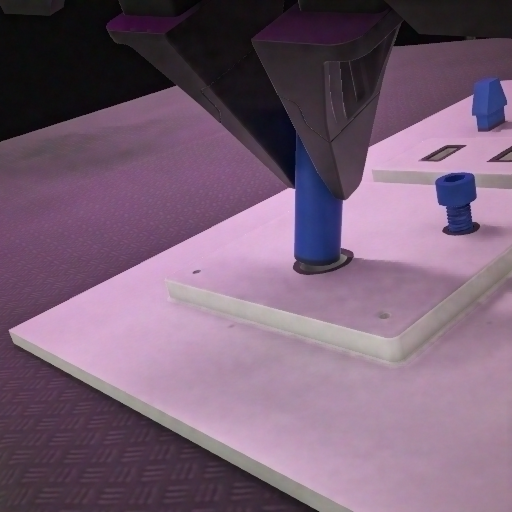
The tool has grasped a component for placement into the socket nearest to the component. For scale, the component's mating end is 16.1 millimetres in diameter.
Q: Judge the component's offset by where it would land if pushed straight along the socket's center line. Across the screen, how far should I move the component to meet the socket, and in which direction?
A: 1.8 mm to the right
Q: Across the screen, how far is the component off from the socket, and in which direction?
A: 1.8 mm to the left
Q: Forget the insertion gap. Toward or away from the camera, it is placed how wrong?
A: Too much toward the camera
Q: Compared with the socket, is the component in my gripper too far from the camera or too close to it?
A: It's too close to the camera.
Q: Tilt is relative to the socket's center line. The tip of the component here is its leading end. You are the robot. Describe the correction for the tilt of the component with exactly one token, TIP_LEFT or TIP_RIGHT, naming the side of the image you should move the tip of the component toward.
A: TIP_RIGHT
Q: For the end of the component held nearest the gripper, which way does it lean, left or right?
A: right
